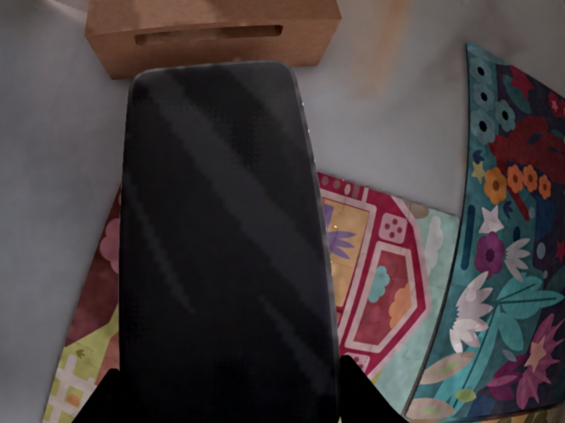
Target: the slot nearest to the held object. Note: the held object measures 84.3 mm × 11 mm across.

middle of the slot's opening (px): (208, 34)
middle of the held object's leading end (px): (211, 68)
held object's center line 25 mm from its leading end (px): (214, 108)
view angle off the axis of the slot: 56 deg
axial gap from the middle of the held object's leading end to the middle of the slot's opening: 0.026 m
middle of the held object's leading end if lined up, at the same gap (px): (212, 74)
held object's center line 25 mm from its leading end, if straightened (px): (214, 113)
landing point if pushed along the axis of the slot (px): (207, 27)
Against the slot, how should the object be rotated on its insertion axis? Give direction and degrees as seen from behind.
Clockwise 2°
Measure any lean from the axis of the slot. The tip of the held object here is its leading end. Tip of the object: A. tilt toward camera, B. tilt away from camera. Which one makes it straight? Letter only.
A
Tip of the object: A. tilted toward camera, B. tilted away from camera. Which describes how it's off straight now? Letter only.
B
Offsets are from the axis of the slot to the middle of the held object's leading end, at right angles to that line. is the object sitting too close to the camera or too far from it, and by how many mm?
too close to the camera, 6 mm
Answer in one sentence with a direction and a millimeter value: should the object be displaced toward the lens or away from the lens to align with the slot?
It should be displaced 6 mm away from the lens.
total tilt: 11 deg
